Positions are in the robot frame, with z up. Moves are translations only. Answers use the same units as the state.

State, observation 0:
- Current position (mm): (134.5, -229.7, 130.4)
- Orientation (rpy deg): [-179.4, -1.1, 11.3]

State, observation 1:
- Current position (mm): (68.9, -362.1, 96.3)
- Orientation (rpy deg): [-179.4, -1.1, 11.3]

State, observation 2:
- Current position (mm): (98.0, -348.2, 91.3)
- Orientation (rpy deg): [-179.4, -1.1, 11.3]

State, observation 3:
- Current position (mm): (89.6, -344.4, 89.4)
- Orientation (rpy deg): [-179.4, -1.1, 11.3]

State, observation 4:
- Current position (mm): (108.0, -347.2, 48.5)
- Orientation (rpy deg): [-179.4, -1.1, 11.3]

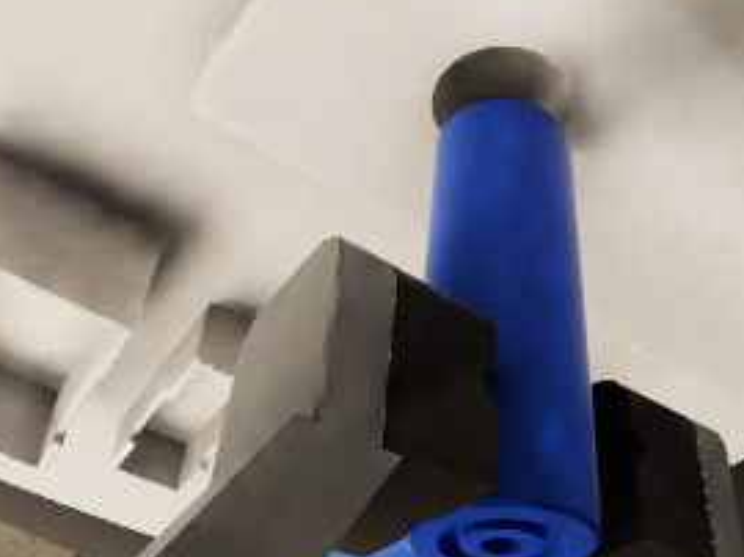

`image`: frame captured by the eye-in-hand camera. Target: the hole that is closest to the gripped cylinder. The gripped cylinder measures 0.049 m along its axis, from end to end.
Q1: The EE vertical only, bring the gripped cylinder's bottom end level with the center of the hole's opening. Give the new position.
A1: (108.0, -347.2, 44.2)

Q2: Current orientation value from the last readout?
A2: [-179.4, -1.1, 11.3]
